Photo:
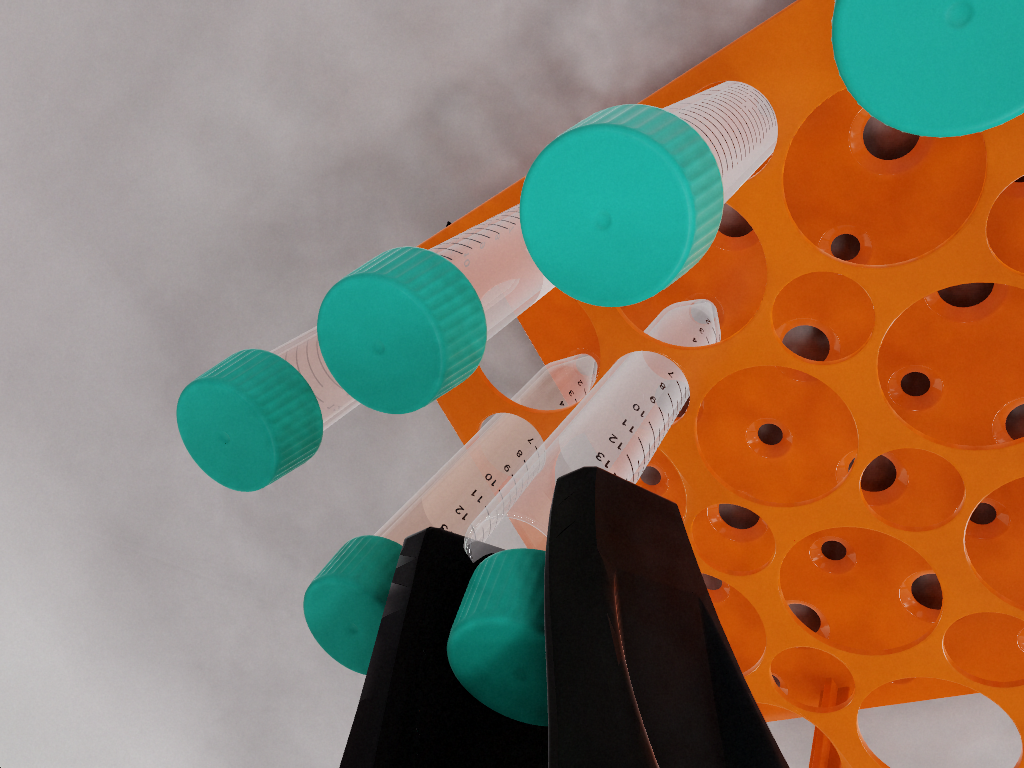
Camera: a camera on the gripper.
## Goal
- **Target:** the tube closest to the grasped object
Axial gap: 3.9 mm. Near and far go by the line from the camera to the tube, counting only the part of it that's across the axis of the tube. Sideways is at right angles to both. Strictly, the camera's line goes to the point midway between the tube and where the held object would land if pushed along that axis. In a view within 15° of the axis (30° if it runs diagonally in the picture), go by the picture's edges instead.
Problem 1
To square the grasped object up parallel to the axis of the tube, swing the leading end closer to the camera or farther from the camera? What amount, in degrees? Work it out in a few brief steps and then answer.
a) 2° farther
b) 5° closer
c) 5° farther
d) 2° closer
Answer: Leading end at (546, 607)
10 mm back along its center line: (522, 667)
If it were straight, that would be at (515, 657)
The difference has a component of 4.7 px farther from the camera
At about 5.51 px/mm, that's 4.7 / 5.51 = 0.9 mm
Its tail end leans asin(0.9 / 10) = 5° that way, so its leading end points closer to the camera
Final answer: c
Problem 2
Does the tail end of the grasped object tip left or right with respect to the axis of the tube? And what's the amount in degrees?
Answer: 9° right
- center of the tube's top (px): (516, 562)
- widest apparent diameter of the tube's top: 120 px
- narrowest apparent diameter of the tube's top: 86 px
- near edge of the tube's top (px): (540, 524)
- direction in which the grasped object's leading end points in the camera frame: [0.32, -0.53, 0.78]
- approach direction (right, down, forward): [0.42, -0.39, 0.82]
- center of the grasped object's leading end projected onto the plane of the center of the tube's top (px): (557, 589)
